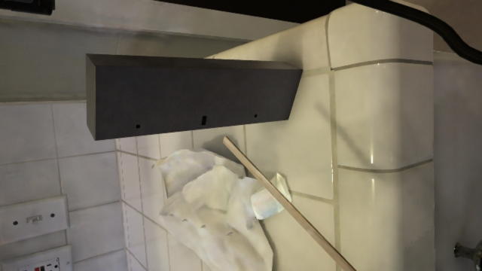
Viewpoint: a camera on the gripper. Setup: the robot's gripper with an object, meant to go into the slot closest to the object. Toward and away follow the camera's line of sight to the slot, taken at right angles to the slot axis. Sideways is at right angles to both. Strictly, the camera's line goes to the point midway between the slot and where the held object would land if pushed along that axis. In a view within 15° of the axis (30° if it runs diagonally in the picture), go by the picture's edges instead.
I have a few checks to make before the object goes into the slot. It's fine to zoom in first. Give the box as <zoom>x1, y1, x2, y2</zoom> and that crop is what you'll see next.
<zoom>180, 80, 280, 180</zoom>
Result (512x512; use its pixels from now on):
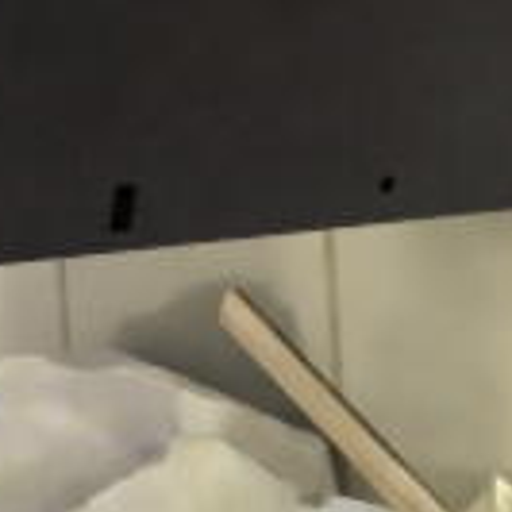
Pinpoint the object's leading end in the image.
[226, 301]
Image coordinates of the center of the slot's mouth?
[123, 208]
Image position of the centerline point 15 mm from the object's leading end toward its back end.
[308, 386]
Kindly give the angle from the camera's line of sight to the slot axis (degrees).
40
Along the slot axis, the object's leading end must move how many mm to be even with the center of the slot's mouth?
26.3 mm
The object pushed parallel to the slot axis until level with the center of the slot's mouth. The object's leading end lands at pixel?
[120, 204]
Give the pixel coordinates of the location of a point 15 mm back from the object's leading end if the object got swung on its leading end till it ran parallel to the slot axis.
[296, 365]
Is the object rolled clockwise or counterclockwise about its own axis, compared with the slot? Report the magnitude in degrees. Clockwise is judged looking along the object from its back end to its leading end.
Unclear from this view: somewhere between 18° clockwise and 11° counterclockwise. I'd look again from closer, or from another side.
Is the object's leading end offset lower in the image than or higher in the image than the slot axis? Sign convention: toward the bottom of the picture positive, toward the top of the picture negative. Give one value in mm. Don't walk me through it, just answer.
-0.2
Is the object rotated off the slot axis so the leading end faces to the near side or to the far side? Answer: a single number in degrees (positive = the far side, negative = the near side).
-20
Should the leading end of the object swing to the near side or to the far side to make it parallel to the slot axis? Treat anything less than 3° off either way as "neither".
far side
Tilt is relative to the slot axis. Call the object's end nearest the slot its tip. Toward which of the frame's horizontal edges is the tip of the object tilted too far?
Toward the top edge
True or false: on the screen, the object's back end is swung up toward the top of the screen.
False
